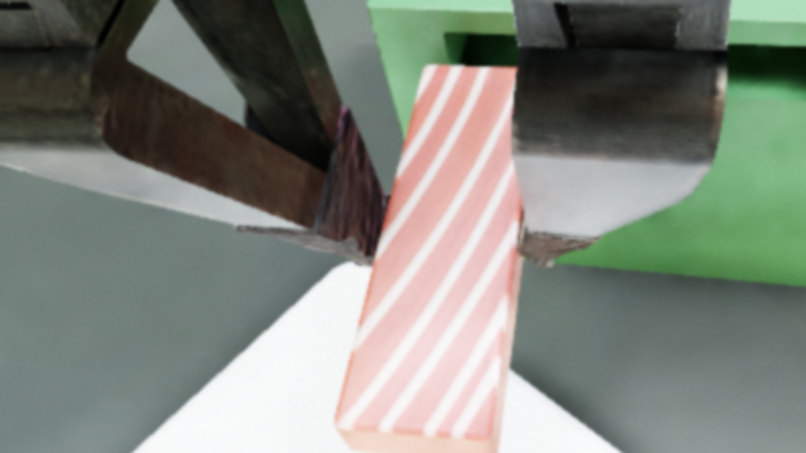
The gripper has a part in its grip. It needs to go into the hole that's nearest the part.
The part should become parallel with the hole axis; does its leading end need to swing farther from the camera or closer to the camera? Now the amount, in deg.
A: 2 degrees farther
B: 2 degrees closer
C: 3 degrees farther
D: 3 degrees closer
C
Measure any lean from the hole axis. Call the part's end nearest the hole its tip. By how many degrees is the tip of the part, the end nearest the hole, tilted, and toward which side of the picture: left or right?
4° to the left
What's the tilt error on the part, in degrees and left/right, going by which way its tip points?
4° left
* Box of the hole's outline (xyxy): [442, 31, 578, 89]
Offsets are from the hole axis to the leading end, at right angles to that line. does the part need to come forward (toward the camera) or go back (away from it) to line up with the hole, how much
forward, 4.5 mm
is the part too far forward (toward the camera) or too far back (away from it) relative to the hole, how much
too far back, 4.5 mm
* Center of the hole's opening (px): [511, 60]
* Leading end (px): [484, 82]
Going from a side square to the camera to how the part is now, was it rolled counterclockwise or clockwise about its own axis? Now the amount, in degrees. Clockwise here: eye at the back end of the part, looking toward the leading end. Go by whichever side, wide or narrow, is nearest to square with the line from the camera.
Counterclockwise, 13 degrees
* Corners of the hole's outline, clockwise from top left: [442, 31], [575, 37], [578, 89], [453, 82]
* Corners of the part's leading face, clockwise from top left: [423, 62], [540, 66], [543, 102], [431, 97]
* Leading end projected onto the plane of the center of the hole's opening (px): [487, 70]
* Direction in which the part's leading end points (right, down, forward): [0.12, -0.75, 0.65]
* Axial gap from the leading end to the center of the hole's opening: 3.9 mm
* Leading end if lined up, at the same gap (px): [508, 73]
